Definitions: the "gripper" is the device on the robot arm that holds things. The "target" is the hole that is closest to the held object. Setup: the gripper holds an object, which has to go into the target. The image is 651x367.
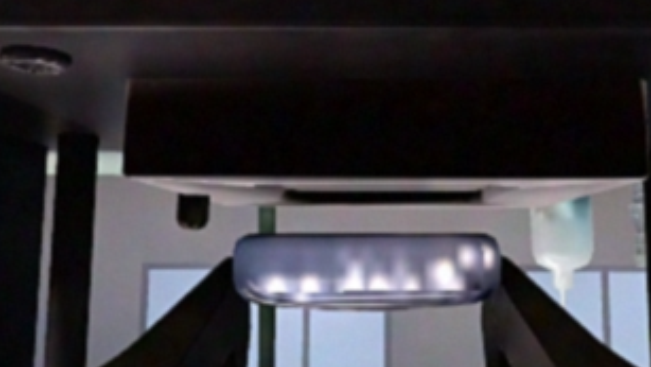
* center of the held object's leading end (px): [364, 235]
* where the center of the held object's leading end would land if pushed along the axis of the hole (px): [364, 184]
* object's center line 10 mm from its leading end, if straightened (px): [363, 297]
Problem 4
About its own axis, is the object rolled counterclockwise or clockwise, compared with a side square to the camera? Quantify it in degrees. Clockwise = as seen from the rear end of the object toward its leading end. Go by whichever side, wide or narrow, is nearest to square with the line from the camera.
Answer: clockwise, 2°
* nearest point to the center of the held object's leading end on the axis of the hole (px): [383, 238]
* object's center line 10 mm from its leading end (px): [364, 297]
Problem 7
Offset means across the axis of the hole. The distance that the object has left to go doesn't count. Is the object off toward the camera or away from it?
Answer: toward
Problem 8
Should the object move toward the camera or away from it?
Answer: away
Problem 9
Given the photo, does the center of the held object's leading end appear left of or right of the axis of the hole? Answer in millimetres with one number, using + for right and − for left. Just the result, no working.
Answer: -3.4
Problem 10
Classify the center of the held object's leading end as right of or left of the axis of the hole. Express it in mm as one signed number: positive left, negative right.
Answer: +3.4
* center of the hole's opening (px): [383, 196]
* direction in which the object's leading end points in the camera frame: [0.00, -0.99, 0.13]
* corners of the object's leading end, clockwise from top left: [225, 232], [510, 232], [458, 237], [262, 237]
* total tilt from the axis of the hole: 1°
